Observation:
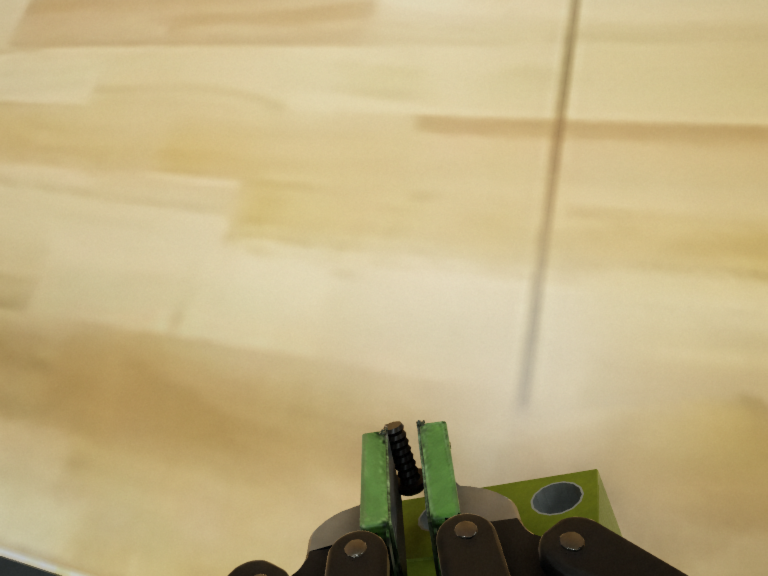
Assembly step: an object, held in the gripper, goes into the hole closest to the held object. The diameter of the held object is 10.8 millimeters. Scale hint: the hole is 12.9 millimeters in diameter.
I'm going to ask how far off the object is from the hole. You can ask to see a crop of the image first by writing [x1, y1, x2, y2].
[330, 356, 550, 576]
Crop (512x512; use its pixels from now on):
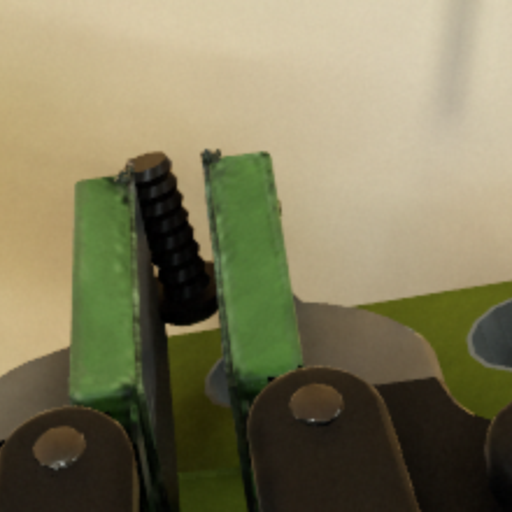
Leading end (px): (195, 312)
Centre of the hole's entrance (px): (257, 369)
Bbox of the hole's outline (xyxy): [209, 335, 306, 405]
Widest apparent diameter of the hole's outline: 105 px
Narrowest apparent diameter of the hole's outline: 57 px
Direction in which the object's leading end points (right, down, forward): [0.31, 0.94, 0.14]
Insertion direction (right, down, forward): [0.38, 0.91, 0.16]
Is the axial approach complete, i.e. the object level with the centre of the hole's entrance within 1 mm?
No
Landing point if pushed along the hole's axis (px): (230, 395)
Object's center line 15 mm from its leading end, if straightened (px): (147, 200)
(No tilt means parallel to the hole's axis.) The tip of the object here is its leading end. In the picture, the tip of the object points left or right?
left
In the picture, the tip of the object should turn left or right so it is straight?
right
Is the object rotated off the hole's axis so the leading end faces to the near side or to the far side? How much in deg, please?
0°
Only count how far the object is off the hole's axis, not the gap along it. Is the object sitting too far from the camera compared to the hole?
No
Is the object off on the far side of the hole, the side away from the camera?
No
